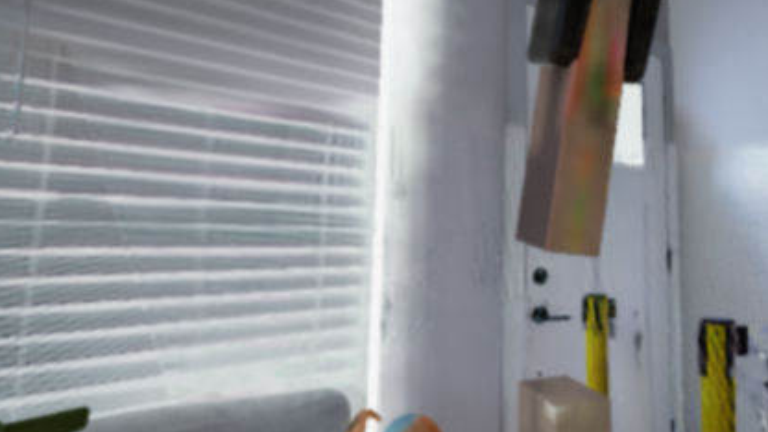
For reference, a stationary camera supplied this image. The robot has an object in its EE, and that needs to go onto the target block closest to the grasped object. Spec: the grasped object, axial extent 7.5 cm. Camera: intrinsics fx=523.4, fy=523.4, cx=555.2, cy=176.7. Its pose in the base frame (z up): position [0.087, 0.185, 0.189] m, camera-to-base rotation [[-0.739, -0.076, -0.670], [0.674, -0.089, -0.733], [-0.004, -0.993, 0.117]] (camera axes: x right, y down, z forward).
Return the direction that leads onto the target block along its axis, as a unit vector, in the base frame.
[0.00, 0.00, -1.00]
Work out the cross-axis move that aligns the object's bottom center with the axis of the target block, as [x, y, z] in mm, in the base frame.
[0.9, 3.5, 0.0]
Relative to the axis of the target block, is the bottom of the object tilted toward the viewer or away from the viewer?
Away
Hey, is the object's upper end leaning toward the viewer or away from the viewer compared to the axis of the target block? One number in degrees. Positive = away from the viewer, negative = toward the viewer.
-3.6
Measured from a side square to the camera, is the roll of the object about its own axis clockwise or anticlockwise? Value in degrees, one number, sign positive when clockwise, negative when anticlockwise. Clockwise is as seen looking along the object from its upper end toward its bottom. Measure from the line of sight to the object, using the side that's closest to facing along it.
-23.3
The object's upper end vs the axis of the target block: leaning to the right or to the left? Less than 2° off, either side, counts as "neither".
Right
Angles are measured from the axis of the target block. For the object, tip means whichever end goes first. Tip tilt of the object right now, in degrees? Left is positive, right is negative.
+8.7°
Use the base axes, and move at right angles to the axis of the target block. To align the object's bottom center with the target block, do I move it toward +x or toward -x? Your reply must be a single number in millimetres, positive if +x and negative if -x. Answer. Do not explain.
+0.9
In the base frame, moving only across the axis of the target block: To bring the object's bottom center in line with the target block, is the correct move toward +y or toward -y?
+y
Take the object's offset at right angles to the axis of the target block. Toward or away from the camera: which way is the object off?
Away from the camera
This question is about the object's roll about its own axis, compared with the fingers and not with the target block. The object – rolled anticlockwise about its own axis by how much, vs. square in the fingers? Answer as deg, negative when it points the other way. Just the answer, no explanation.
-0.6
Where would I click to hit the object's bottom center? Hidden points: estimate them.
(554,248)
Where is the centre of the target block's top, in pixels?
(561,388)
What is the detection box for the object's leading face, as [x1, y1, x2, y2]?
[514, 239, 600, 257]
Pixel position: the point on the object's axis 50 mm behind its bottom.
(581,68)
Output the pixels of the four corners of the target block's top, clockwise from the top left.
(517,380), (567,374), (612,398), (555,406)
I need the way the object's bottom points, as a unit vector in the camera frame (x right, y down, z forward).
[-0.15, 0.99, -0.05]
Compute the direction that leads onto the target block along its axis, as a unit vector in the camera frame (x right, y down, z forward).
[0.00, 0.99, -0.12]
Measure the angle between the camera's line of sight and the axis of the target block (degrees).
74.7°
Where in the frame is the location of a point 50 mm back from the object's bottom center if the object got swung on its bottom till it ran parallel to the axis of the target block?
(553,69)
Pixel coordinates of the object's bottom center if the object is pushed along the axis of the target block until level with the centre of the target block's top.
(555,385)
